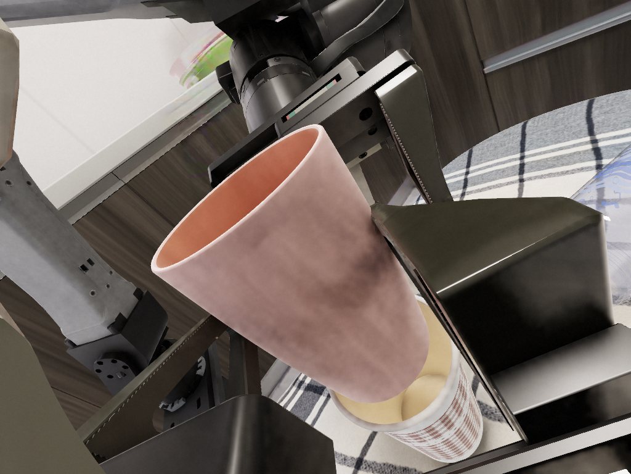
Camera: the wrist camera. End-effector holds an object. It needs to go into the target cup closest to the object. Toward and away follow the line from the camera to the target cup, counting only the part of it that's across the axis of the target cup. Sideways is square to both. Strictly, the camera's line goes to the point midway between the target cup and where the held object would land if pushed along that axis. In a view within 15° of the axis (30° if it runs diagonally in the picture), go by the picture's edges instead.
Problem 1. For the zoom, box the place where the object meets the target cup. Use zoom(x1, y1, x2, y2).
zoom(130, 104, 500, 474)
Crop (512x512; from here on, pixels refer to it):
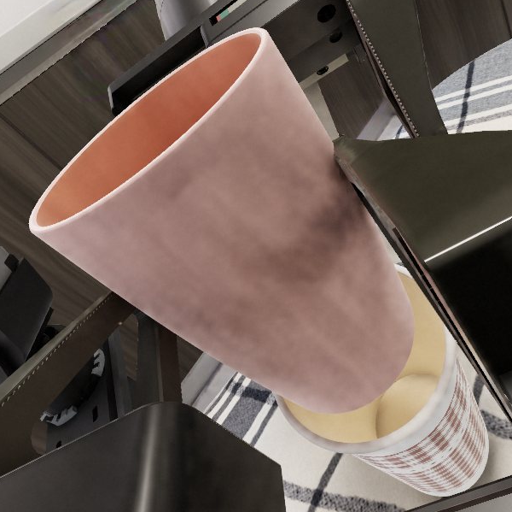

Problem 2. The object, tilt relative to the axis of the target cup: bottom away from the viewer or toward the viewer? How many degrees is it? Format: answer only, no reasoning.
0°

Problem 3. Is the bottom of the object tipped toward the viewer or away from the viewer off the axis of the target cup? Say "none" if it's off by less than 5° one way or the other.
none
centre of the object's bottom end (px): (338, 331)

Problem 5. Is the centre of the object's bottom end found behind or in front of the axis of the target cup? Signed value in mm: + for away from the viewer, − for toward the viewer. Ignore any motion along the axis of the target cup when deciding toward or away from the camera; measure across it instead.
2.8

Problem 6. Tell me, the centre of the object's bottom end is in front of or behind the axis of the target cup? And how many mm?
2.8 mm behind
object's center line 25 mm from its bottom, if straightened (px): (306, 295)
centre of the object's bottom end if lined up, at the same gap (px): (345, 334)
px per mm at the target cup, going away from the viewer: 2.3
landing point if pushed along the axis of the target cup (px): (342, 336)
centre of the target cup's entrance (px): (349, 339)
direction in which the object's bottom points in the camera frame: [0.56, 0.69, 0.47]
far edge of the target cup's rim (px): (305, 289)
